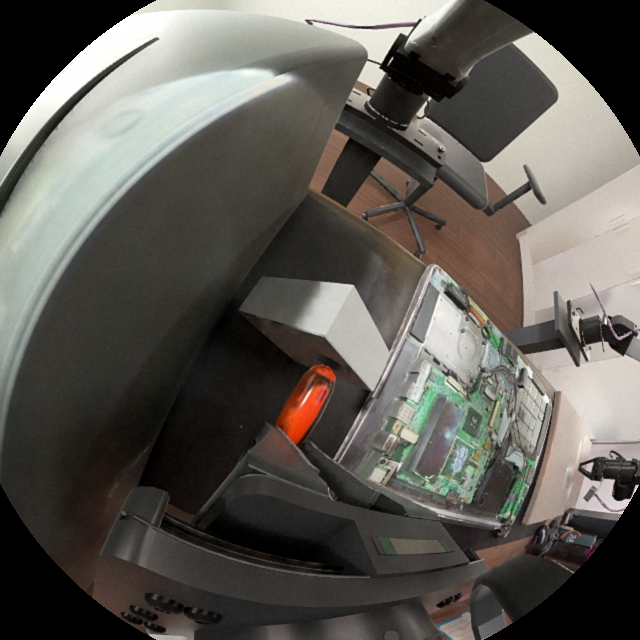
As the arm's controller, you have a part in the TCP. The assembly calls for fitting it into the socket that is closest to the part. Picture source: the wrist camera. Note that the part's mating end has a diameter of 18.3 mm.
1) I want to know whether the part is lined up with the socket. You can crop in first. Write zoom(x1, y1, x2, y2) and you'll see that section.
zoom(250, 350, 380, 480)
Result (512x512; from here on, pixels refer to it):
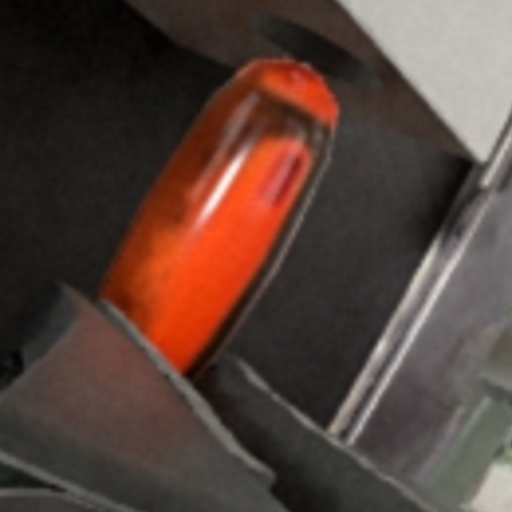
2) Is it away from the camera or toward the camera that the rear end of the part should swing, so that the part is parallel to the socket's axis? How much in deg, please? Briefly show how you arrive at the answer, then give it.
If it were straight, the part would be seen about 79° from end-on
It's seen about 79° from end-on
Its rear end leans 79 - 79 = 0°
So: 0 degrees
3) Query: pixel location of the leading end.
(303, 68)
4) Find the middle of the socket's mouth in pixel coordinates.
(314, 51)
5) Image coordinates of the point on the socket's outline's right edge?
(381, 87)
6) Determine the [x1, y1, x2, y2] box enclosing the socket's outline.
[247, 11, 382, 88]
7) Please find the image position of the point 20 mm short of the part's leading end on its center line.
(230, 199)
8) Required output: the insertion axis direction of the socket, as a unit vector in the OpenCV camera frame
[0.48, -0.81, 0.34]
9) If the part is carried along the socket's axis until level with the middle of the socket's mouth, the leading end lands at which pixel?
(311, 54)
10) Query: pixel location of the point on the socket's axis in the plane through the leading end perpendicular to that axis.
(305, 66)
